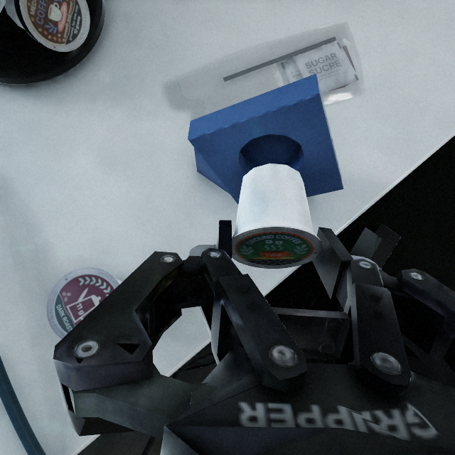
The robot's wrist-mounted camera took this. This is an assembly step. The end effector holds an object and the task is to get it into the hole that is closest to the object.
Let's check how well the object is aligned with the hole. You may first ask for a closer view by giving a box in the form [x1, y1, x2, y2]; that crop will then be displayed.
[190, 80, 370, 260]
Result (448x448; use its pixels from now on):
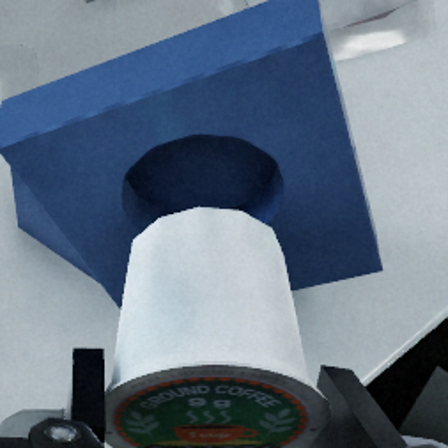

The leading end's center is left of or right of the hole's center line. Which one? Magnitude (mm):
0 mm

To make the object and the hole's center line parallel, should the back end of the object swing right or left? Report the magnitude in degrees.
0°

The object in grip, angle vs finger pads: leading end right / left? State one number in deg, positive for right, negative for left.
0

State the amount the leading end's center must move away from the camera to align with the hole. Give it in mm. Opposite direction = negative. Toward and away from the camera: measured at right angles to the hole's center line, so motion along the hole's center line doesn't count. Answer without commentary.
-7

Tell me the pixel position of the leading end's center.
(204, 256)

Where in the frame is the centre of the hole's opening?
(201, 196)

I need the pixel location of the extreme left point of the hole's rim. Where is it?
(120, 201)

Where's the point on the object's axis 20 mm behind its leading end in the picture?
(206, 324)

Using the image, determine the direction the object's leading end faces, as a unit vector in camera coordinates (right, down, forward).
[0.05, -0.86, 0.50]

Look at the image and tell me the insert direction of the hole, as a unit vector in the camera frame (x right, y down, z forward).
[0.05, -0.86, 0.50]

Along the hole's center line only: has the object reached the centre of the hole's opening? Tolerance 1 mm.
No

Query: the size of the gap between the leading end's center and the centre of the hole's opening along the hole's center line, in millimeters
13

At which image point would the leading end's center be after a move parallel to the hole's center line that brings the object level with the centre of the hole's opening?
(202, 216)

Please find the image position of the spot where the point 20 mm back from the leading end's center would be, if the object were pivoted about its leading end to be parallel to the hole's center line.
(206, 324)
